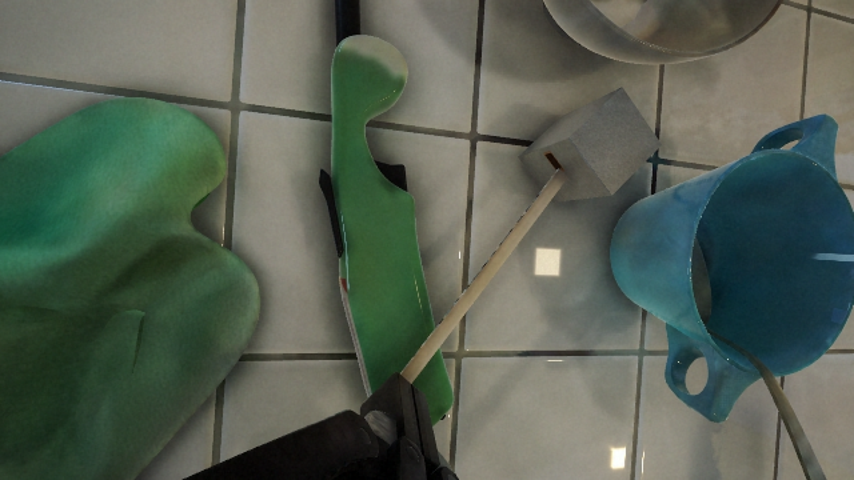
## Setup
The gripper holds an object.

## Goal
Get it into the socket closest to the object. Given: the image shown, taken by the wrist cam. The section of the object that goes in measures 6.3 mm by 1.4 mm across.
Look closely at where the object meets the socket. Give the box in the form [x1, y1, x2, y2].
[520, 110, 660, 250]
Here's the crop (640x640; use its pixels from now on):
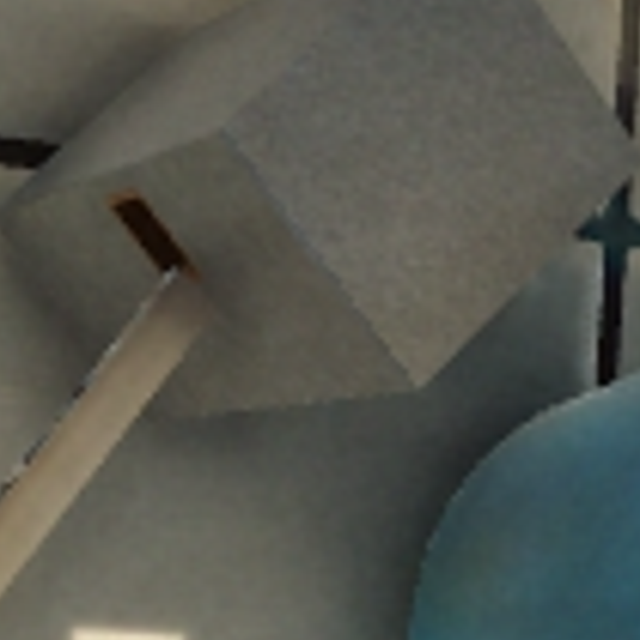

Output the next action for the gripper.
Tilt the object's tail end 7.6° toward the top of the picture and 2.3° further from the camera, pivoting on its leading end. Shift the object 7 mm toward the top of the picture. Then slide it straight in.
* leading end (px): (195, 288)
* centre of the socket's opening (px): (153, 238)
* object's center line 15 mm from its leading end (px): (113, 395)
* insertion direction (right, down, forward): [0.72, -0.67, 0.16]
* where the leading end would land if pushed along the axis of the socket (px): (202, 281)
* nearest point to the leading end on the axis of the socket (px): (146, 245)
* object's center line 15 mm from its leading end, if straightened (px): (96, 383)
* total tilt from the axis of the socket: 7.9°
